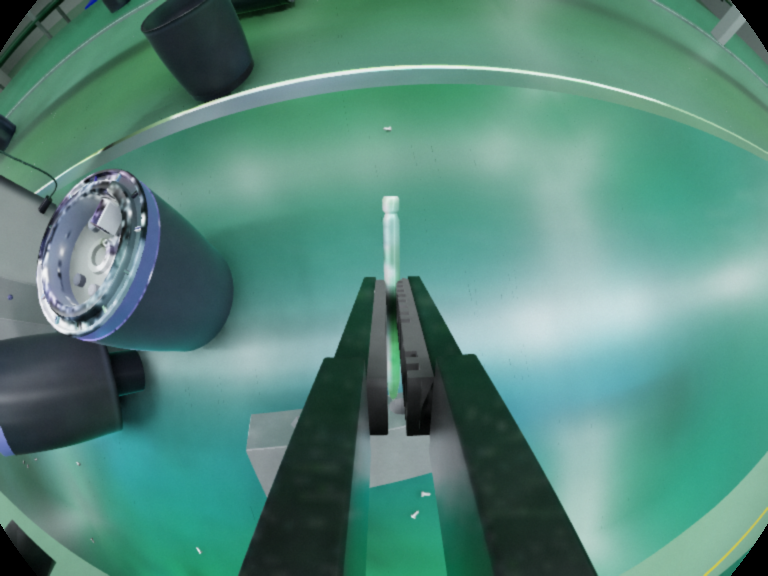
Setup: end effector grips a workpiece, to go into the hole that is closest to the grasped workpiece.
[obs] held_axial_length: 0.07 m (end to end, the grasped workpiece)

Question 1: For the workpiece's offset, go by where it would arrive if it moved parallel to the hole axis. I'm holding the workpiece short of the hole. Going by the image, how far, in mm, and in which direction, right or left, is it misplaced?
3 mm, left
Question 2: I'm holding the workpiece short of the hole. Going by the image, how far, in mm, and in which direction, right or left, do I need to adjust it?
3 mm, right
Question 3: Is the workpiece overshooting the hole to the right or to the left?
left
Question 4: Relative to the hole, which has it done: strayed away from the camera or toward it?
away
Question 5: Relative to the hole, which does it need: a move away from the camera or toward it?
toward
